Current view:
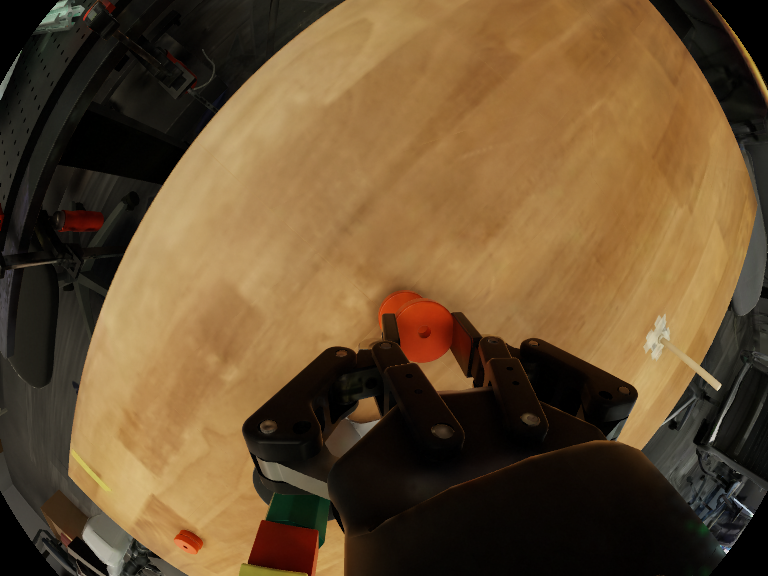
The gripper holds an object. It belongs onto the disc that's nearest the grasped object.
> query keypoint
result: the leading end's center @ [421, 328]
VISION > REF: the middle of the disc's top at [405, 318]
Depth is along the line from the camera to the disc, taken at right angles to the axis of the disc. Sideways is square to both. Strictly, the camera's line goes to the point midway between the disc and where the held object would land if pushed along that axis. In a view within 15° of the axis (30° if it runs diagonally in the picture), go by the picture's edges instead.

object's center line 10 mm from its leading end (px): [424, 333]
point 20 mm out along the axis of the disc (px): [409, 327]
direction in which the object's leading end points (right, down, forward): [-0.05, -0.15, 0.99]
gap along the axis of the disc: 26.2 mm
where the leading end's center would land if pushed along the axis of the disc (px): [414, 317]
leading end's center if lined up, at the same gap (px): [410, 330]
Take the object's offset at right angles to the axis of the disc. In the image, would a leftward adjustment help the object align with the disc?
Yes
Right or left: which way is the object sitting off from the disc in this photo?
right
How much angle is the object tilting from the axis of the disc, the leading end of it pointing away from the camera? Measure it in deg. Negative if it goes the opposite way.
0
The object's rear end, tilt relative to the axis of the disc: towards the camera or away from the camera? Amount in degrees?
0°
